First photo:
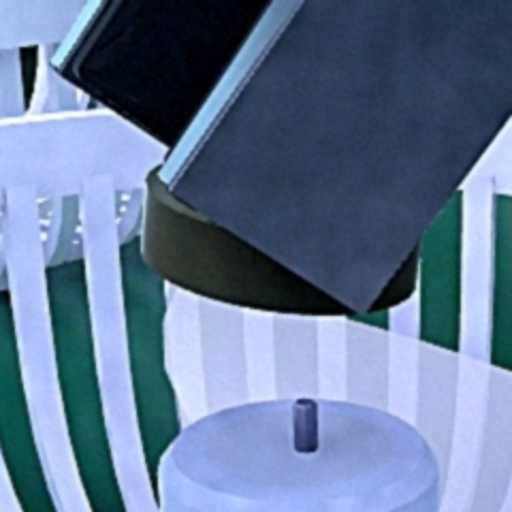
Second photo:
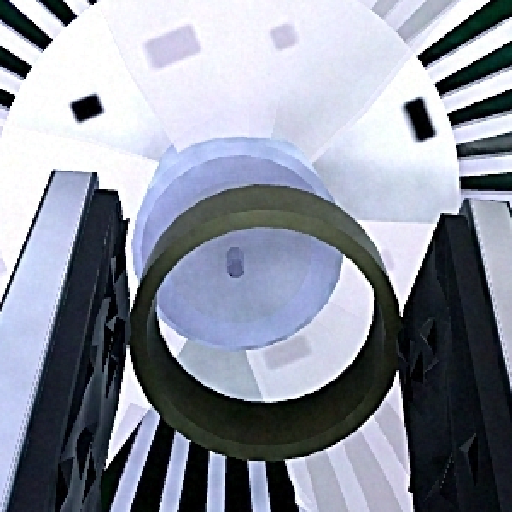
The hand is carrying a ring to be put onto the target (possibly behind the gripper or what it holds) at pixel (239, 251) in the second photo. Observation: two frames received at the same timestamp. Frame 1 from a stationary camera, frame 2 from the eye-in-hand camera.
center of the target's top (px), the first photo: (298, 447)
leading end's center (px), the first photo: (280, 265)
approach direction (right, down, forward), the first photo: [-0.05, 0.87, 0.49]
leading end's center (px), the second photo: (264, 304)
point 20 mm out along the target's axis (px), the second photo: (244, 307)
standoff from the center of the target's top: 19.9 mm
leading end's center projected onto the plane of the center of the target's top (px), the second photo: (255, 249)
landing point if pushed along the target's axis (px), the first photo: (287, 440)

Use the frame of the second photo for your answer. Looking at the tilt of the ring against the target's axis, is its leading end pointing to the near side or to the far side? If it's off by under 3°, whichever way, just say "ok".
near side

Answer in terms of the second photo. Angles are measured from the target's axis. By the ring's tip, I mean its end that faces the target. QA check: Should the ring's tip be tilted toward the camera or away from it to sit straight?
The tip should be tilted 6.3° away from the camera.

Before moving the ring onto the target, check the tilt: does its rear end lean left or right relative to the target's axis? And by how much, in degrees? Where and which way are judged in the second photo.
4.0° left

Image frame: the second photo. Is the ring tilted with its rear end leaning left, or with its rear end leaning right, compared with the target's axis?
left
